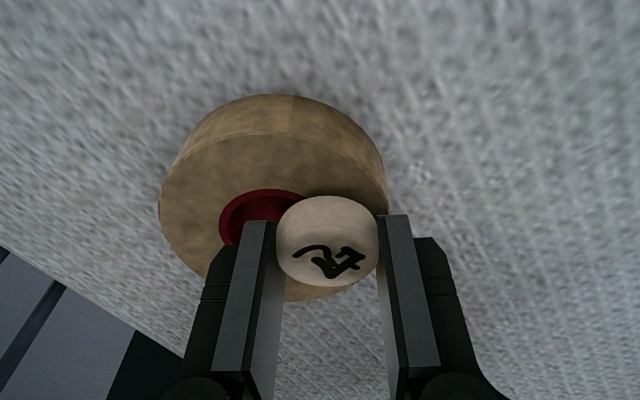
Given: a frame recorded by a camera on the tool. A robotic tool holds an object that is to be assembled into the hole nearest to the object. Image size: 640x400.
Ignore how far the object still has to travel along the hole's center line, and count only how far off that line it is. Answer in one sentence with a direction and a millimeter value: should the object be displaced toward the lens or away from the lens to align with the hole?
It should be displaced 9.1 mm away from the lens.
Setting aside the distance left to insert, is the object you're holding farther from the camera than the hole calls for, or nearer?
Nearer
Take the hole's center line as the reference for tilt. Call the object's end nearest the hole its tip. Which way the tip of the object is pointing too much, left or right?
It points too much to the left.
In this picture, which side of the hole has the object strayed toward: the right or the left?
It has strayed toward the right.
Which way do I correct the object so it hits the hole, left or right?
left
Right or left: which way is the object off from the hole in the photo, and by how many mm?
Right, 13.2 mm
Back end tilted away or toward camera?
away
